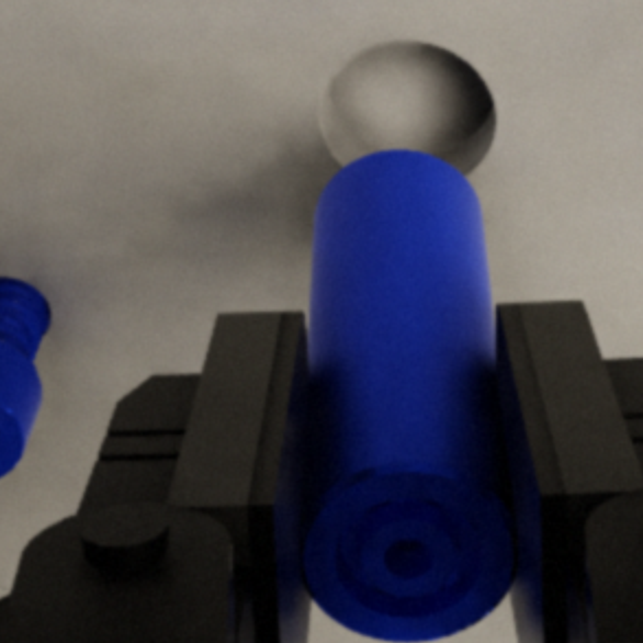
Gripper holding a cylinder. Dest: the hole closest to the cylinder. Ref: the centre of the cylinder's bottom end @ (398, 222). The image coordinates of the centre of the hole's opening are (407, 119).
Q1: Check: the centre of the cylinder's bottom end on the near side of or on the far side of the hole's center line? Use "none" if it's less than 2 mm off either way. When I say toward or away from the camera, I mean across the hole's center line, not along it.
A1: far side

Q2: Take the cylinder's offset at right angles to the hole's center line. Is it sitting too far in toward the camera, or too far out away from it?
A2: Too far out away from it

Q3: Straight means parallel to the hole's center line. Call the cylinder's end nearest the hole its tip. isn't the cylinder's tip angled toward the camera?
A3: no

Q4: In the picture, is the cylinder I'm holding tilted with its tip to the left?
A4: Yes

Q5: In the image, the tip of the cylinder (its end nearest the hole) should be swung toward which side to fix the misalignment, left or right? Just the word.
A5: right
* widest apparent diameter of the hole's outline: 175 px
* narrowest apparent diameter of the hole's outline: 149 px
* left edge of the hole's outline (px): (320, 107)
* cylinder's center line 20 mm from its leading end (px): (401, 337)
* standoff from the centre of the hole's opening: 10.1 mm
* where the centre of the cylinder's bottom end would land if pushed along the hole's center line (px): (405, 165)
